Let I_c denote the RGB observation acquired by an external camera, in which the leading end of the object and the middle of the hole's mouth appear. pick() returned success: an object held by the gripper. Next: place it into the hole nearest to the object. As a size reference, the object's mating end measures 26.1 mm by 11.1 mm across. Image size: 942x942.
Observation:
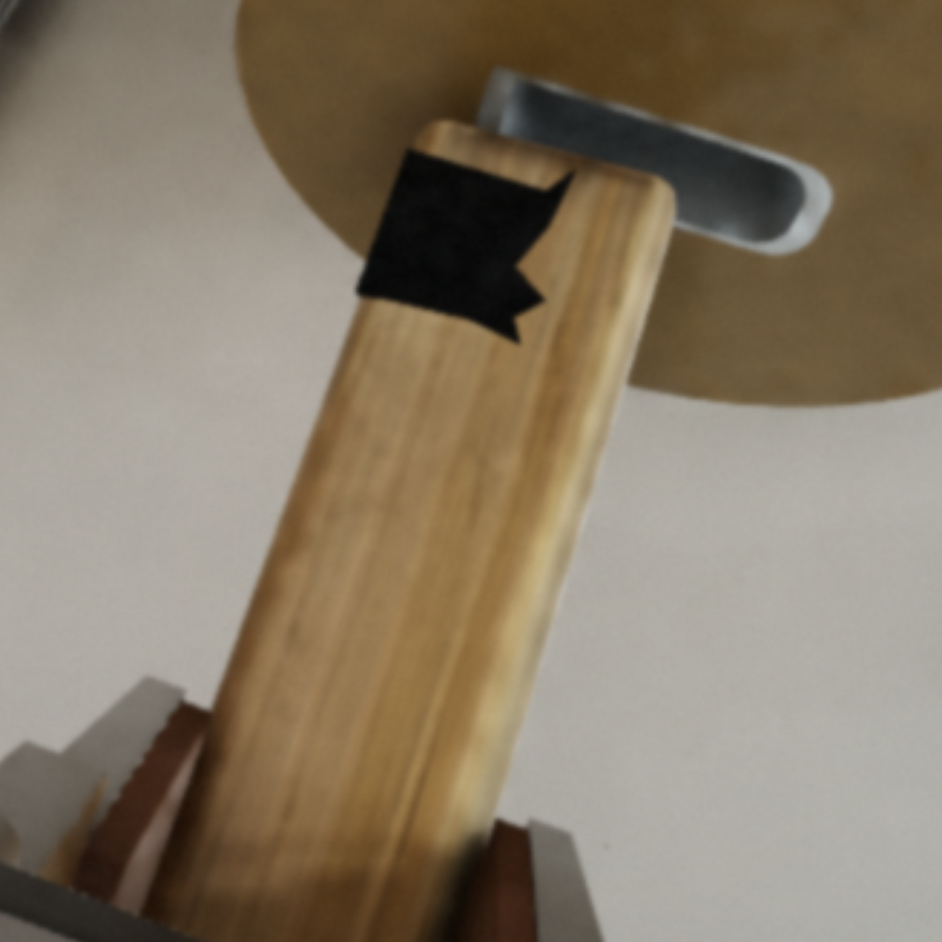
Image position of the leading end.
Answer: (549, 167)
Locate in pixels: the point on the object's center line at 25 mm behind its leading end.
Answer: (474, 391)
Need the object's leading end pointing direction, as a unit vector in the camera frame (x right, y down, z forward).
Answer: [0.34, -0.85, 0.40]
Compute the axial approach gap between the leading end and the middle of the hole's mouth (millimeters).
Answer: 2.4
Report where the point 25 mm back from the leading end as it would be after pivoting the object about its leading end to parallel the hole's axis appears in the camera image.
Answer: (477, 379)
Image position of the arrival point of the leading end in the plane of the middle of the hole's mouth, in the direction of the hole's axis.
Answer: (555, 147)
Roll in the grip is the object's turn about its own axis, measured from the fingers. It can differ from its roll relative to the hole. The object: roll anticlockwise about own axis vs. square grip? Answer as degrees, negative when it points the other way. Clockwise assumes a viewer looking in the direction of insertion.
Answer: +6
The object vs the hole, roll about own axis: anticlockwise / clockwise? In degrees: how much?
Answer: 5° anticlockwise
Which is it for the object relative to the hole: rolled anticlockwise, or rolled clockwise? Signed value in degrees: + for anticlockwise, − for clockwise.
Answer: +5
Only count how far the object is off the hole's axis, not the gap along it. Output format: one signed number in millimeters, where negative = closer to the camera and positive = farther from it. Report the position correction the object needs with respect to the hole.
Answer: -1.2
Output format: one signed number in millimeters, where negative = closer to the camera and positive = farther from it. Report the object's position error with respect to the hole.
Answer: 1.2
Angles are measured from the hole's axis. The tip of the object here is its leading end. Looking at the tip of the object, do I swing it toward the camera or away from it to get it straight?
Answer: Away
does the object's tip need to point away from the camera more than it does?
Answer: yes
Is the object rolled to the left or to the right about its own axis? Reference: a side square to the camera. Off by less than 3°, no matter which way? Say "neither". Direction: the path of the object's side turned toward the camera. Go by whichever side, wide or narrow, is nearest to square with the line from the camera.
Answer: Left
